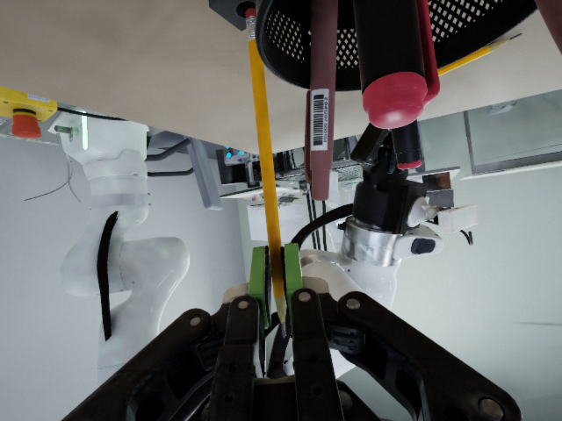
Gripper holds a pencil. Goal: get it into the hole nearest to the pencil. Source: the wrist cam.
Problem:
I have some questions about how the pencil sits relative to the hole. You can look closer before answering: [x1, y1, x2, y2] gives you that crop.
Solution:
[210, 0, 310, 100]
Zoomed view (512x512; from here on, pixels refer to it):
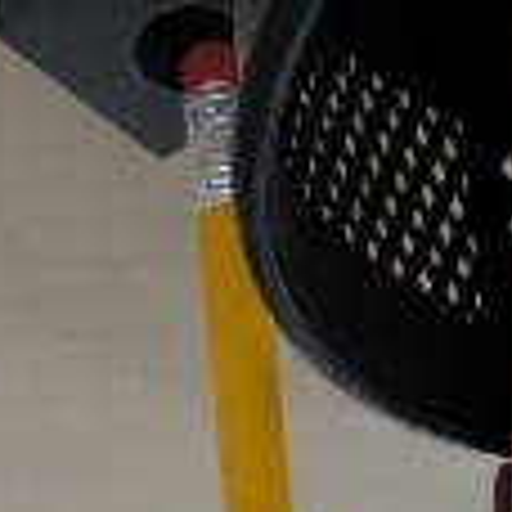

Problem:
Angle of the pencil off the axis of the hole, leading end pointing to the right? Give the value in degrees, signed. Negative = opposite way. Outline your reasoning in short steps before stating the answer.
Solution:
Leading end at [212, 58]
30 mm back along its center line: [241, 347]
If it were straight, that would be at [243, 336]
The difference has a component of 2.9 px to the left
At about 9.37 px/mm, that's 2.9 / 9.37 = 0.3 mm
Its rear end leans asin(0.3 / 30) = 1° that way, so its leading end points to the right
Answer: 1

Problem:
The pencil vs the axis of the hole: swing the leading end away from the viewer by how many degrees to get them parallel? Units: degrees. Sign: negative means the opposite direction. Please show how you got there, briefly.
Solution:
Leading end at [212, 58]
30 mm back along its center line: [241, 347]
If it were straight, that would be at [243, 336]
The difference has a component of 10.7 px away from the viewer
At about 4.96 px/mm, that's 10.7 / 4.96 = 2.2 mm
Its rear end leans asin(2.2 / 30) = 4° that way, so its leading end points toward the viewer
Answer: 4

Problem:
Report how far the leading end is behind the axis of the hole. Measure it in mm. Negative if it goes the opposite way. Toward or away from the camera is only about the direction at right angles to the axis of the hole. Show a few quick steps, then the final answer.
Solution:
Leading end at [212, 58], hole at [192, 51]
Gap along the axis ≈ 1.5 mm
Pushed straight in, it lands at [211, 44]
Its miss has a component of 5.2 px toward the viewer
Scale that way ≈ 6.89 px/mm
Offset = 5.2 / 6.89 = 0.8 mm
Answer: -0.8
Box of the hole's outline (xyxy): [132, 6, 252, 93]
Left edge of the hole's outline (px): [132, 56]
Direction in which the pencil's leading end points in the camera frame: [-0.10, -0.99, -0.06]
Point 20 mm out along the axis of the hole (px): [213, 236]
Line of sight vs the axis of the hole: 53°
